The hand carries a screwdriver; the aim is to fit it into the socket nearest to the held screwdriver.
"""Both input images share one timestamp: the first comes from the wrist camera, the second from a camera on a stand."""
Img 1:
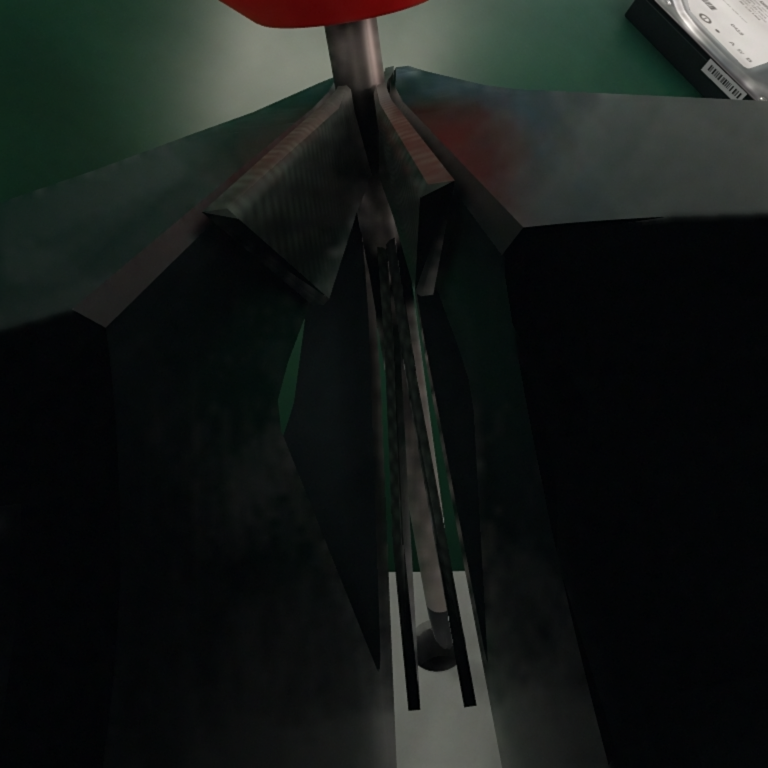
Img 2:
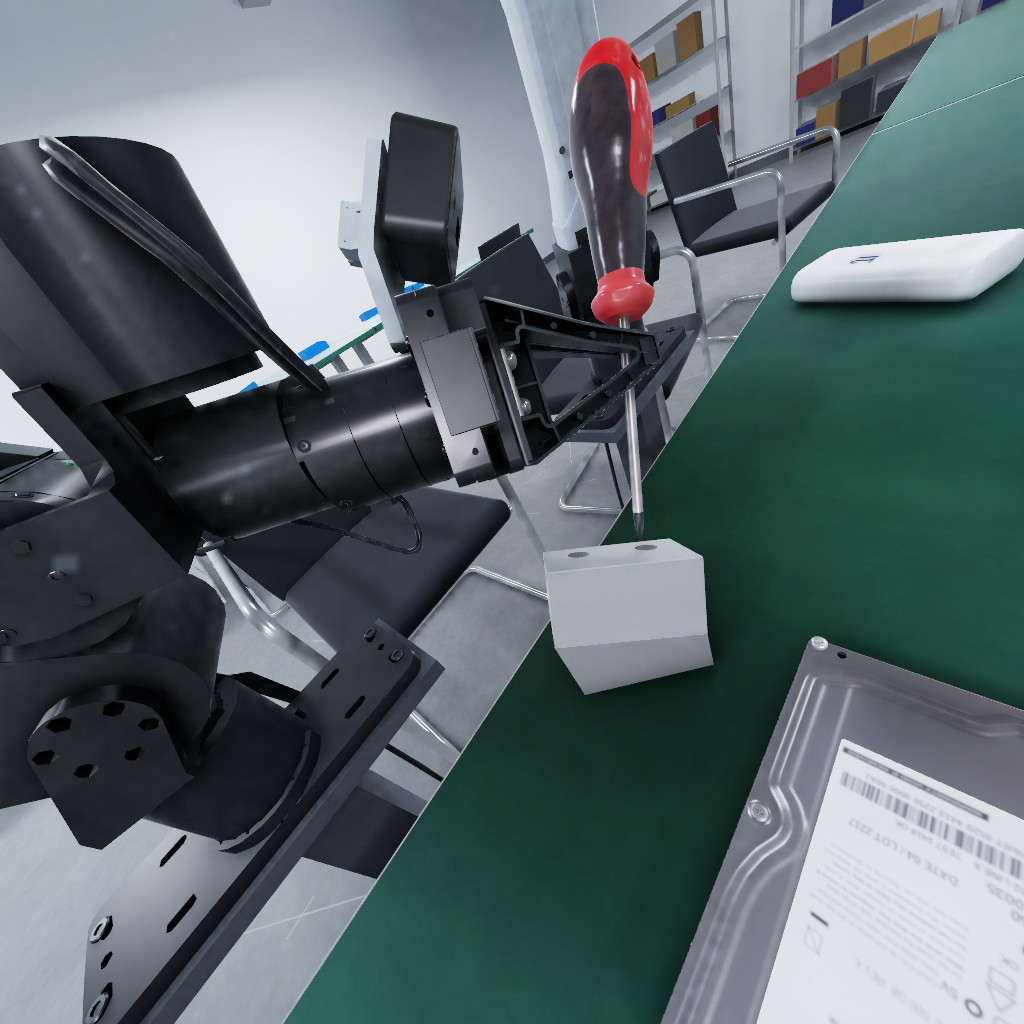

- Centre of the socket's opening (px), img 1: (437, 644)
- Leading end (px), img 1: (447, 646)
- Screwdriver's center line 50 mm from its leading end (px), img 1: (415, 438)
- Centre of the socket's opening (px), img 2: (645, 547)
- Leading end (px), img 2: (640, 540)
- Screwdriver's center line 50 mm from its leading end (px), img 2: (633, 436)
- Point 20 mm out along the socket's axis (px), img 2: (642, 507)
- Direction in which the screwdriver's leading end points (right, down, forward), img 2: [0.10, 0.99, 0.12]
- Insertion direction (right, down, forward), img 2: [0.12, 0.98, 0.13]
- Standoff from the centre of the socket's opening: 4.4 mm
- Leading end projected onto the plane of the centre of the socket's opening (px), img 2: (640, 549)
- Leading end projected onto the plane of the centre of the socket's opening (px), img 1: (448, 659)
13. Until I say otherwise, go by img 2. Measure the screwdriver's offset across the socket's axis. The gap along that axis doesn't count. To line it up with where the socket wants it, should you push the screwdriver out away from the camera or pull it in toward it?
Push out
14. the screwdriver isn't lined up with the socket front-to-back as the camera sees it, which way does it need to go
back, away from the camera
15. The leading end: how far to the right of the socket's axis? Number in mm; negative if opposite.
-2.4
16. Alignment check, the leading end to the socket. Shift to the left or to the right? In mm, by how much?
Right, 2.4 mm
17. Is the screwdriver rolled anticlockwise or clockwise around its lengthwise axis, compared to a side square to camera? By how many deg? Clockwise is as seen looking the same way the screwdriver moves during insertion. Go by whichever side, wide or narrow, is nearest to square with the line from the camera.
Unclear from this view: probably between 9.0° anticlockwise and 55.0° anticlockwise. A closer look or another angle would help.
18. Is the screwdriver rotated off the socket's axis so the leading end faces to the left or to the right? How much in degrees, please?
Left, 0.6°
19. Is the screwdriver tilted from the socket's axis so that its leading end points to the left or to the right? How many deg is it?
Left, 0.6°
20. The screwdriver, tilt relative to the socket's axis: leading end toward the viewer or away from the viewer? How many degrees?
Toward, 0.9°
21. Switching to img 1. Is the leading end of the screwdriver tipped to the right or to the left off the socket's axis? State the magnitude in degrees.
Right, 0.6°
